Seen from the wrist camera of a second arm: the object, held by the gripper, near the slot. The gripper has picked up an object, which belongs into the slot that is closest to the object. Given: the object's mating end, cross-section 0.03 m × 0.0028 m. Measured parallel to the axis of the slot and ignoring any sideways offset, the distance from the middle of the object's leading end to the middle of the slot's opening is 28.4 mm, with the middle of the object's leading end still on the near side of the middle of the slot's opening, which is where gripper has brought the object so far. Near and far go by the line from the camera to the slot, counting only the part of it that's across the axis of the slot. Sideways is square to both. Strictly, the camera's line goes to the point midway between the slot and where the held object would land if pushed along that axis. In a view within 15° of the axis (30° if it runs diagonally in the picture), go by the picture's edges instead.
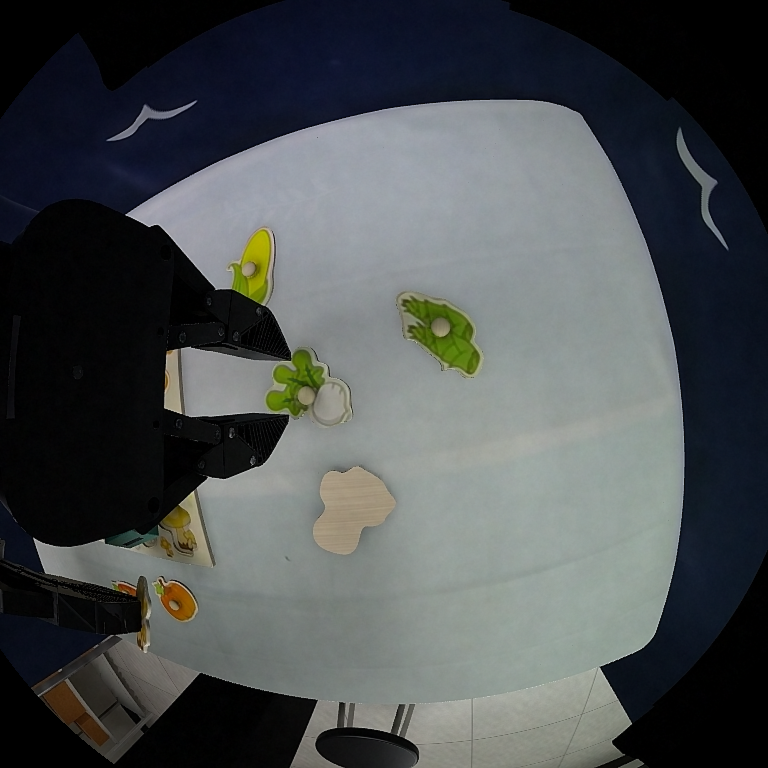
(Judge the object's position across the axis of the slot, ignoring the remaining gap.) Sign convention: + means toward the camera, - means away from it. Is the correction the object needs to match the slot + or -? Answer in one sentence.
The correction is +.
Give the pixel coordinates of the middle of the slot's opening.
(132, 541)
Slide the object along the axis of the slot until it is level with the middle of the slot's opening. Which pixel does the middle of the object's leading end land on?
(137, 545)
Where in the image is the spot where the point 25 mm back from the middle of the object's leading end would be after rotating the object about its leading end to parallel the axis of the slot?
(146, 604)
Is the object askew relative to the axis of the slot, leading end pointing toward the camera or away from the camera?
away
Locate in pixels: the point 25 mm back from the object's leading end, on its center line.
(141, 603)
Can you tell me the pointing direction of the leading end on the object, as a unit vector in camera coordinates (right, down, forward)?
[-0.37, -0.58, 0.73]
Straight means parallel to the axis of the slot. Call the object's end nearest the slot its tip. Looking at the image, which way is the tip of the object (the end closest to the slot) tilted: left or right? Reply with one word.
right
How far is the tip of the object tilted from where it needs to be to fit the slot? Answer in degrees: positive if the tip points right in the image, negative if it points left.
+8°
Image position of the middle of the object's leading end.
(141, 576)
